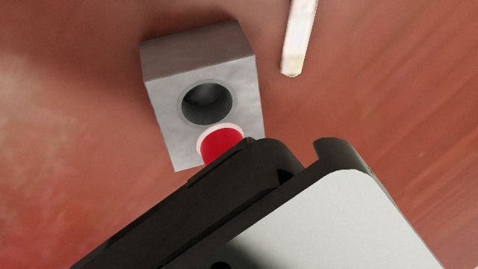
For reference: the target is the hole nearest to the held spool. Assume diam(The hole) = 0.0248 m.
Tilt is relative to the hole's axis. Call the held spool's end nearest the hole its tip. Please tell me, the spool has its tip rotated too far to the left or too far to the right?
Too far to the left.
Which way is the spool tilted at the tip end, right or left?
Left
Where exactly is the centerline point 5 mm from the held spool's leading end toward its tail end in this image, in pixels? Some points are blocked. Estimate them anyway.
(223, 148)
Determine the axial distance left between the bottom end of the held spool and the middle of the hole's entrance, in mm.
18.3 mm
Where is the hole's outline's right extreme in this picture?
(232, 97)
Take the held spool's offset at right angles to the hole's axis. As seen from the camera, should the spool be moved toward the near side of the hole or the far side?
near
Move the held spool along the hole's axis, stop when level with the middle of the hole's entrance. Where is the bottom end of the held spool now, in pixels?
(212, 116)
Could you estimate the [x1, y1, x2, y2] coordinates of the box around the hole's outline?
[181, 82, 232, 125]
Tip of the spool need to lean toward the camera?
No
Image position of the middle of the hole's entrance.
(207, 104)
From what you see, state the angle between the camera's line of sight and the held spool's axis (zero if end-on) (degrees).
50°
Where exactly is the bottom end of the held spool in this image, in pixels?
(219, 140)
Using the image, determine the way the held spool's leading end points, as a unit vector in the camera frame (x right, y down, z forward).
[-0.34, -0.70, 0.63]
